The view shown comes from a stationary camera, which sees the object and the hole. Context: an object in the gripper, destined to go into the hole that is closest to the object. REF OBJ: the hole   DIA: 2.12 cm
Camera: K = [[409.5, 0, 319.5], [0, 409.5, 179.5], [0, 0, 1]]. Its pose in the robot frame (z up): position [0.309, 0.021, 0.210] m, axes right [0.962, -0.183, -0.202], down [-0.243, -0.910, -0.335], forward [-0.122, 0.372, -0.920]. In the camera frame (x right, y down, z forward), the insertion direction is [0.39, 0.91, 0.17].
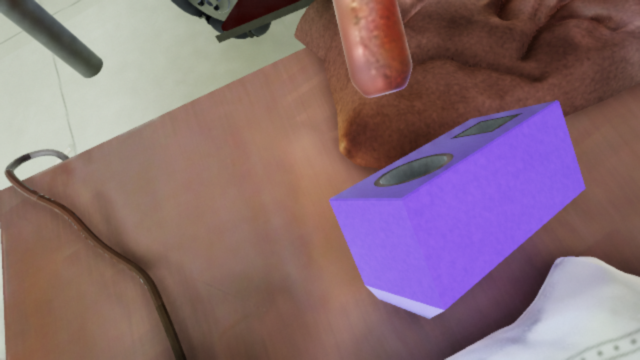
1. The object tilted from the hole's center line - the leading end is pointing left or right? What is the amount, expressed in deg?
left, 8°
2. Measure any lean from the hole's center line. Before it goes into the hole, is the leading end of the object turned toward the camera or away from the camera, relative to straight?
toward
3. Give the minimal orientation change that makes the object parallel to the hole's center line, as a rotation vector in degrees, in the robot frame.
[5, -4, 7]
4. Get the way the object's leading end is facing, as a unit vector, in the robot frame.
[-0.01, -0.88, -0.47]
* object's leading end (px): (386, 93)
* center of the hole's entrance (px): (412, 169)
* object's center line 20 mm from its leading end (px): (370, 25)
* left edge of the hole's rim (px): (379, 181)
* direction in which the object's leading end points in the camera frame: [0.24, 0.96, 0.10]
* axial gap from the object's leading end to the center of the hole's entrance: 24.5 mm
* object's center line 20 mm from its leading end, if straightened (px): (360, 27)
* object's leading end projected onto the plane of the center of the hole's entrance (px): (415, 169)
